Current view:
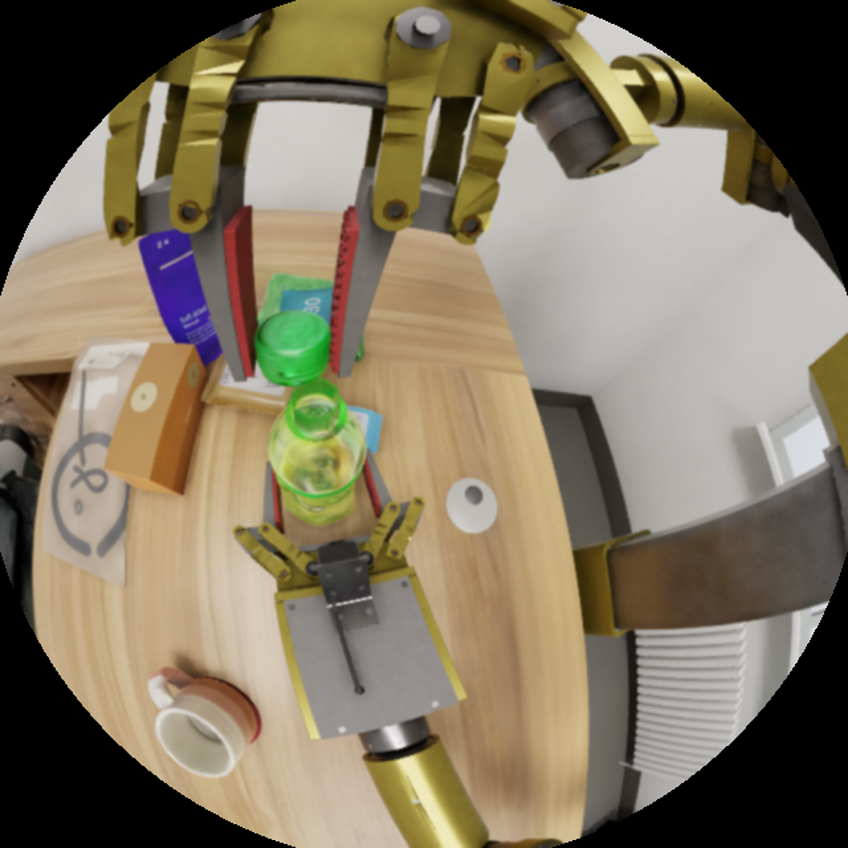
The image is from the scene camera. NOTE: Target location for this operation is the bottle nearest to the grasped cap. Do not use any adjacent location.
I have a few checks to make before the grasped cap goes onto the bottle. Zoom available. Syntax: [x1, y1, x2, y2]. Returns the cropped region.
[210, 290, 350, 430]
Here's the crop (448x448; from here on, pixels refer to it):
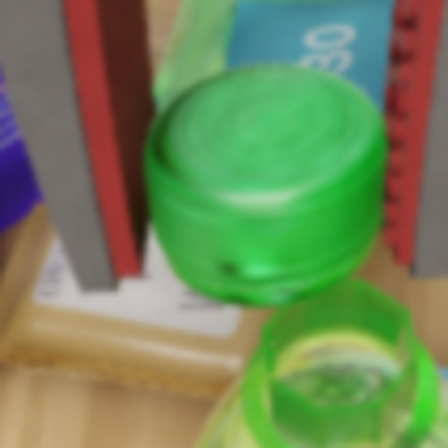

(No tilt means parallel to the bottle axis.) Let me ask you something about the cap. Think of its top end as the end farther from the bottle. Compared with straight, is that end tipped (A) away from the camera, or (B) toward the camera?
A

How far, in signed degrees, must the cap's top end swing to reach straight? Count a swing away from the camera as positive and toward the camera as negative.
-10°
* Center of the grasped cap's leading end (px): [269, 230]
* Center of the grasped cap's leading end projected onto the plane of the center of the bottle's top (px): [278, 330]

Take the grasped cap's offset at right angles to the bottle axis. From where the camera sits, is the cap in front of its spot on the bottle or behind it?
behind

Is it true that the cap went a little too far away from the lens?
Yes
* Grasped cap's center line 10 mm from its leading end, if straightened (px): [265, 179]
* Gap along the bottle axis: 24.1 mm
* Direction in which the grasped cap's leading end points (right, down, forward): [-0.26, 0.60, 0.76]
